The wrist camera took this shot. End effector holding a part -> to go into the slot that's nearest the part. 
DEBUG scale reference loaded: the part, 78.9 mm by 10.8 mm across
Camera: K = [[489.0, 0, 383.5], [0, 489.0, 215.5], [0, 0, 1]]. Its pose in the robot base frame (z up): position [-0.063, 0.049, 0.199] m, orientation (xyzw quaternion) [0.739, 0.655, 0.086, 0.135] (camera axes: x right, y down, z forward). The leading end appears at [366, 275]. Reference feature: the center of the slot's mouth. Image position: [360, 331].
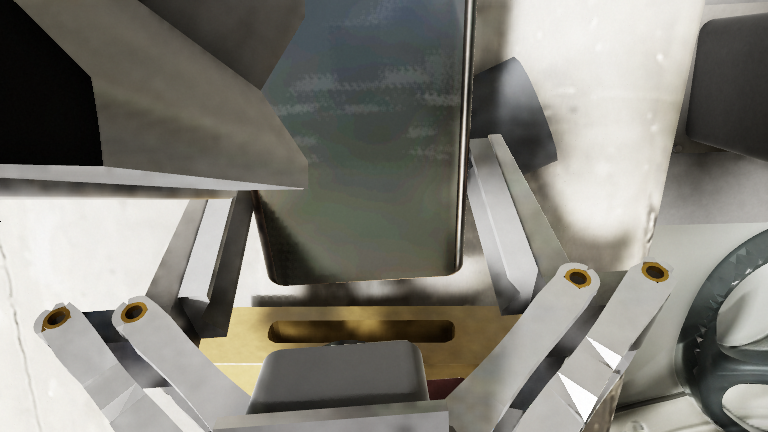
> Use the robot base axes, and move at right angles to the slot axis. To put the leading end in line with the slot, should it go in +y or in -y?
-y
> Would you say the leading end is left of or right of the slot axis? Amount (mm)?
right, 4 mm
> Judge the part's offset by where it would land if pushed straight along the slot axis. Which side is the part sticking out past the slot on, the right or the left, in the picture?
right
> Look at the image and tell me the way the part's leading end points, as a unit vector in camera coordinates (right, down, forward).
[0.04, 0.84, 0.53]
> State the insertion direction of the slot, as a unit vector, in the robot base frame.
[0.97, -0.09, -0.23]
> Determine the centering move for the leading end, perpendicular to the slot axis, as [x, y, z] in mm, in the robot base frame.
[0.4, -4.1, 3.1]
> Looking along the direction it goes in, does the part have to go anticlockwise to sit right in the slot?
No
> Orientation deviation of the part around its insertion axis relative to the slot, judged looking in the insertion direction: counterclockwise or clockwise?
counterclockwise
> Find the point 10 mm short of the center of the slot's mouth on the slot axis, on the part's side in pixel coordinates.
[359, 314]
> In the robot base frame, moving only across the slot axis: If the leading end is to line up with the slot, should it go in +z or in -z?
+z
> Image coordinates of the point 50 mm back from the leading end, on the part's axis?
[357, 164]
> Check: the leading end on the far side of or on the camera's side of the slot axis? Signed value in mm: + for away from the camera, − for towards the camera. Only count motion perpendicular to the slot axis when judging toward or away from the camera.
+3
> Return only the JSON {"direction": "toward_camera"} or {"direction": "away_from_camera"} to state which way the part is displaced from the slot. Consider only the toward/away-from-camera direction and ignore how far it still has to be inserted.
{"direction": "away_from_camera"}
